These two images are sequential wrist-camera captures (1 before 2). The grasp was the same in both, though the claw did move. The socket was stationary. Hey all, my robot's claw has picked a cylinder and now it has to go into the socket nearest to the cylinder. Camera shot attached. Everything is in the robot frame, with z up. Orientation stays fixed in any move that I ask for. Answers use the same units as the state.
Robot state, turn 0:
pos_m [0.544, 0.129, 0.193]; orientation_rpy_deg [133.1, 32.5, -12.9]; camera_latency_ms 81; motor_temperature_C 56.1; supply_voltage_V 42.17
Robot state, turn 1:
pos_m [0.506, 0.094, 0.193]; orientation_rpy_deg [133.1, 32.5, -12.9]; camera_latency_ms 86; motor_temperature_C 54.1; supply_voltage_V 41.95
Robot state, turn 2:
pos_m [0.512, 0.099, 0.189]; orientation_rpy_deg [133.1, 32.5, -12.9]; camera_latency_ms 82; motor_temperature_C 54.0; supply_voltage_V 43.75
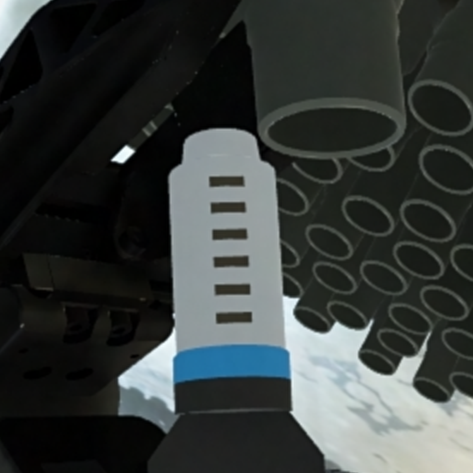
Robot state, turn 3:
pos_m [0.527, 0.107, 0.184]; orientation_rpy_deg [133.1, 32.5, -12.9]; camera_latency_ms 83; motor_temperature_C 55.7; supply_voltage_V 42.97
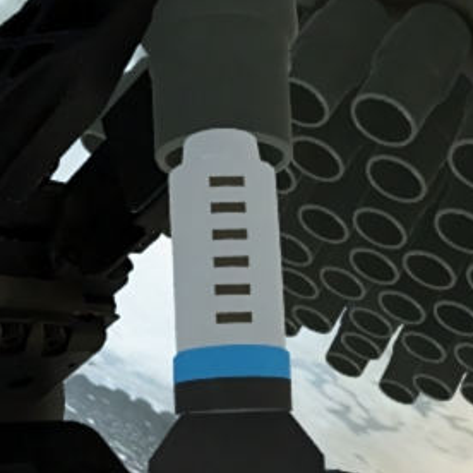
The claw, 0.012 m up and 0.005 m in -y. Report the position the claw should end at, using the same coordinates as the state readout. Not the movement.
[0.527, 0.102, 0.196]
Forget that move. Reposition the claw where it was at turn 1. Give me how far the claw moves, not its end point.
[-0.021, -0.013, 0.009]
